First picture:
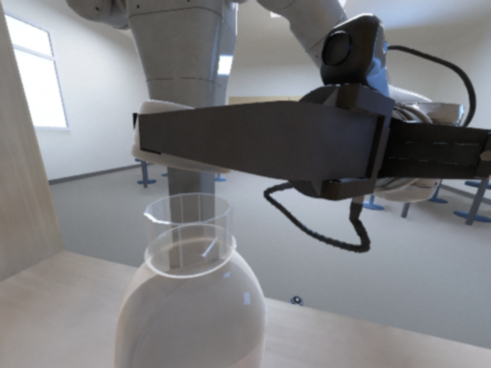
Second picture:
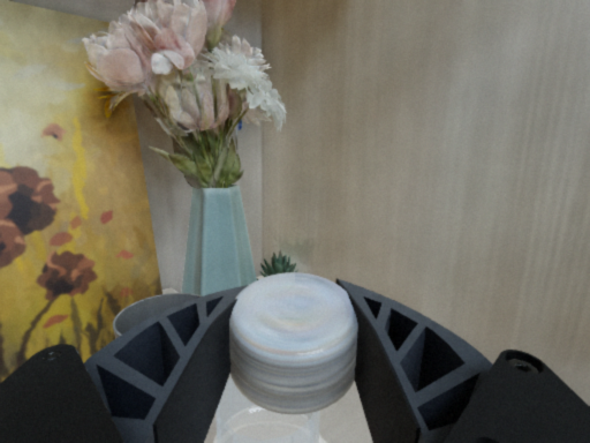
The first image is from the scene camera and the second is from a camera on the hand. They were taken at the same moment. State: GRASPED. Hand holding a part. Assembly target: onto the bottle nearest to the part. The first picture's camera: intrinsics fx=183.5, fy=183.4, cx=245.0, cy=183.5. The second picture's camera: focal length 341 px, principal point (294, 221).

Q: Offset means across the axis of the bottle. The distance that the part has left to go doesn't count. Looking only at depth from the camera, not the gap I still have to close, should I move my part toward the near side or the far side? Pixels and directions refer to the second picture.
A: Toward the far side.

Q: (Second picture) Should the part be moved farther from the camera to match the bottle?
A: Yes

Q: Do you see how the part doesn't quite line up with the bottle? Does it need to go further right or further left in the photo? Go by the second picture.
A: It needs to go further left.

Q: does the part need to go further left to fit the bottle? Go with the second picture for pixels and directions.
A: yes

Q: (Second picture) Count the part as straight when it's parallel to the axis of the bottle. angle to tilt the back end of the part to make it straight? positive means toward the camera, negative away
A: -11°

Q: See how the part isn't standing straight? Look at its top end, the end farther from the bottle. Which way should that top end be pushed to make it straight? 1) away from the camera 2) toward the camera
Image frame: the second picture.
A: 1

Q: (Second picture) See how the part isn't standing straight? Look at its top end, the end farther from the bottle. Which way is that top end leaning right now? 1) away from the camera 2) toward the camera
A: 2
